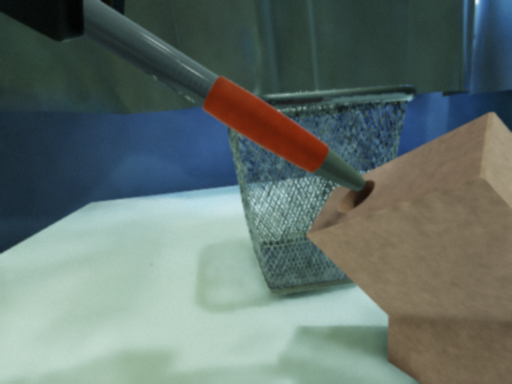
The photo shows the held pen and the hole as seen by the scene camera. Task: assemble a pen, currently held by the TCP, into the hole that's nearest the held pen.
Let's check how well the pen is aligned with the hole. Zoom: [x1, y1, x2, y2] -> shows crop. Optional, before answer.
[270, 60, 440, 230]
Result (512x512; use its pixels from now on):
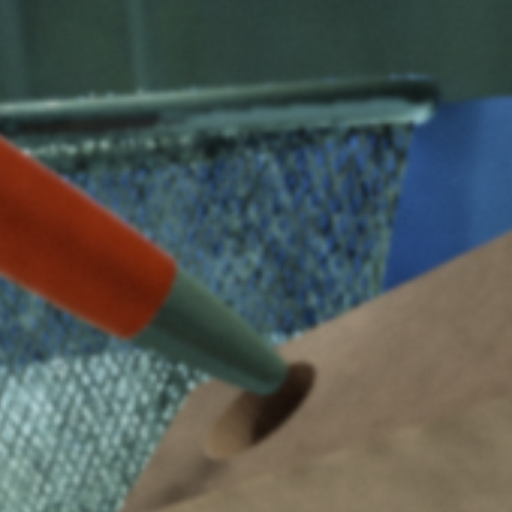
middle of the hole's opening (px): (257, 410)
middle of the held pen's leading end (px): (275, 378)
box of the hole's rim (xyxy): [204, 362, 315, 459]
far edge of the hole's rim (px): (242, 392)
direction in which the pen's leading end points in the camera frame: [0.86, 0.48, 0.18]
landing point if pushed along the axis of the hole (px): (287, 391)
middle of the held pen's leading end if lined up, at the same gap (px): (246, 398)
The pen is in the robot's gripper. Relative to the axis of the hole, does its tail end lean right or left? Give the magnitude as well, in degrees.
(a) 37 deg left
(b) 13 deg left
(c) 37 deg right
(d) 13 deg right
b
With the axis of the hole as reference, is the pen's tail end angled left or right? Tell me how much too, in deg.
left, 13 deg
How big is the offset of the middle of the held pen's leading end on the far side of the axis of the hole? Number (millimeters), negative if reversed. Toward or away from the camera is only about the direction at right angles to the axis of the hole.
-1.3
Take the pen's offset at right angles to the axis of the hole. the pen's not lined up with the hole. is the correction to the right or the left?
to the left
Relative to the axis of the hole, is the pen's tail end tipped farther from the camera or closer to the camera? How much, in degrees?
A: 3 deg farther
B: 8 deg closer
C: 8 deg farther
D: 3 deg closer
B
